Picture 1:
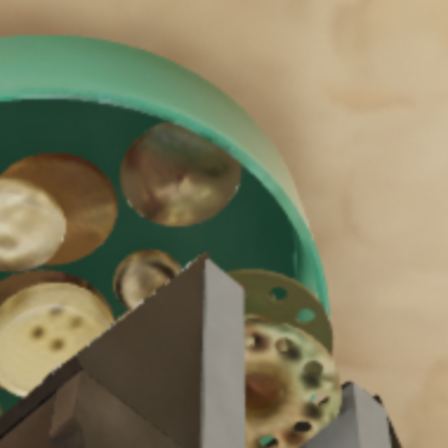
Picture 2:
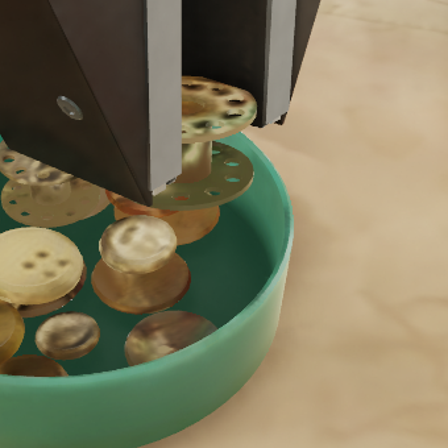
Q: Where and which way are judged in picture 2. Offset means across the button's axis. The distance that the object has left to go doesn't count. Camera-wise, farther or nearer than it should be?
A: Nearer
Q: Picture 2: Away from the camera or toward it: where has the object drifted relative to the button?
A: Toward it
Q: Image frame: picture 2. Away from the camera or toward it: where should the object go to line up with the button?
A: Away from it
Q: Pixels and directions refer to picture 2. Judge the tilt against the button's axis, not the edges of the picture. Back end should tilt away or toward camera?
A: toward
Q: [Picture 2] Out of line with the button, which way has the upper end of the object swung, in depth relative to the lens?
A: Away from the lens
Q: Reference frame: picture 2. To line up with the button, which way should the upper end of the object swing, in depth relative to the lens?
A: Toward the lens
